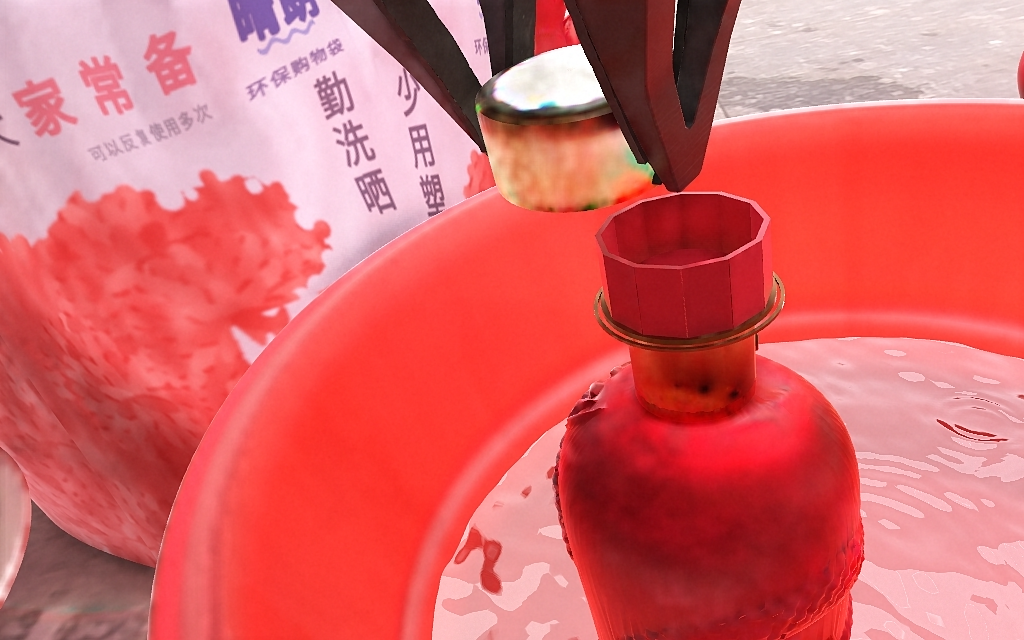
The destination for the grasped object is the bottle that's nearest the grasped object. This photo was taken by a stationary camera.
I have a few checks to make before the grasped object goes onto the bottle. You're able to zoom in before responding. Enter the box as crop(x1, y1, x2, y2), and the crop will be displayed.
crop(370, 0, 880, 510)
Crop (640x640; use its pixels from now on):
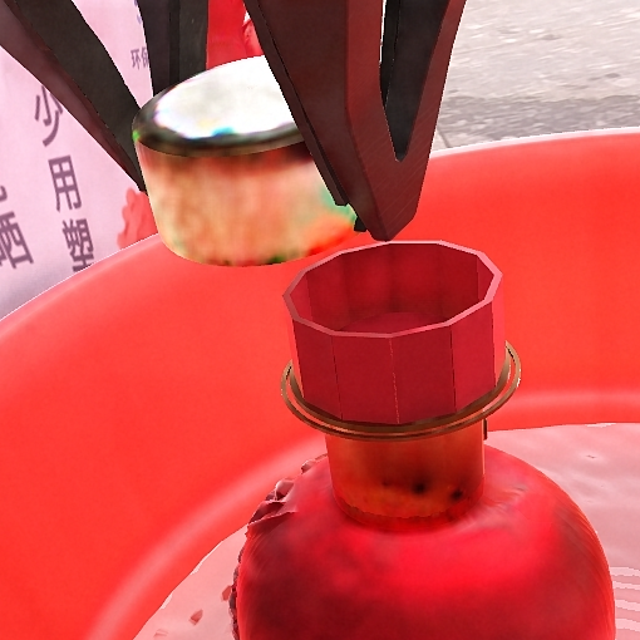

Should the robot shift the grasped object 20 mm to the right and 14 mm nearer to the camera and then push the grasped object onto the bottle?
Not yet. Swing the grasped object's upper end 4.5° further from the camera, pivoting on its lower end. Then make that move, and push it straight on.
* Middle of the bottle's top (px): (389, 284)
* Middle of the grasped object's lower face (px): (272, 208)
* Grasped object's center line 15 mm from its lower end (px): (260, 136)
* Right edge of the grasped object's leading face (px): (391, 189)
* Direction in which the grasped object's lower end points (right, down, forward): [0.21, 0.79, 0.57]

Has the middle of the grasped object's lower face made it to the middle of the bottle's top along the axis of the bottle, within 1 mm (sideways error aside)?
No
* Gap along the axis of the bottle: 13 mm
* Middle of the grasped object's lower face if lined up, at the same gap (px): (384, 222)
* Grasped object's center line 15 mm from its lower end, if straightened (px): (262, 134)
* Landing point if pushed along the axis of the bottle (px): (281, 266)
